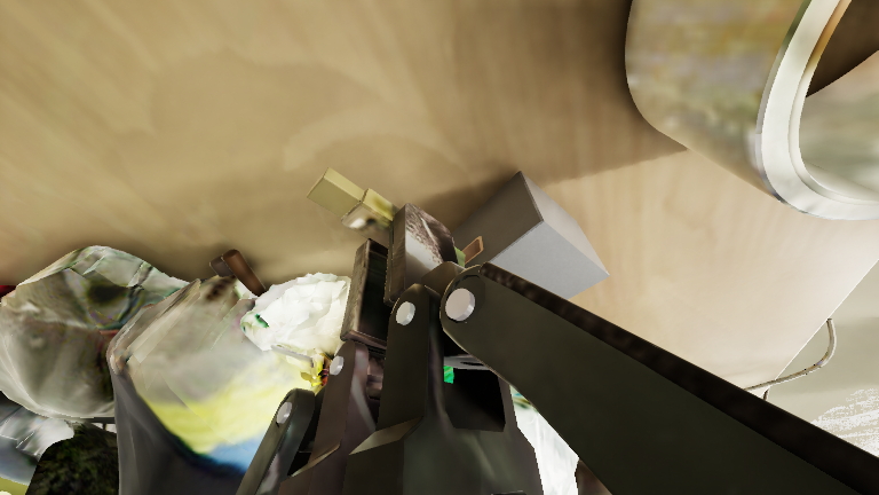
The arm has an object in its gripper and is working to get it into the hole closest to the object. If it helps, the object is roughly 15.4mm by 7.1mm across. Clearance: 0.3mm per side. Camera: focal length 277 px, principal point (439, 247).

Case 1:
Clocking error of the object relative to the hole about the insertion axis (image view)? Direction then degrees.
CW 13.2 deg
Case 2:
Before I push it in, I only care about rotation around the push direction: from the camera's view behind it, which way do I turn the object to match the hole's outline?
Counterclockwise
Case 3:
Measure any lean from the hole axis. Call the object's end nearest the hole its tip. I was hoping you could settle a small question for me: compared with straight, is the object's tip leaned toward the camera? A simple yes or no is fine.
No
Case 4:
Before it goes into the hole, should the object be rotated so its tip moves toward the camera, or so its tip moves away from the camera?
It should be rotated so its tip moves toward the camera.
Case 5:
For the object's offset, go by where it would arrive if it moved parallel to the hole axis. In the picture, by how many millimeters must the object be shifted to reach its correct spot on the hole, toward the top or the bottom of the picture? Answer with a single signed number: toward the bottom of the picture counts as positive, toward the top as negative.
-7 mm
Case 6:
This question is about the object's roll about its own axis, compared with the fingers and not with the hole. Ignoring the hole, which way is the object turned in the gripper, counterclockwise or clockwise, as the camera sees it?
It's turned clockwise in the gripper.
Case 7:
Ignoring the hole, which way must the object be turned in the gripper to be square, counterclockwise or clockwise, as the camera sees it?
It must be turned counterclockwise in the gripper.
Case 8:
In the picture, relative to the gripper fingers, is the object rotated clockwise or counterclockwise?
It's rotated clockwise.
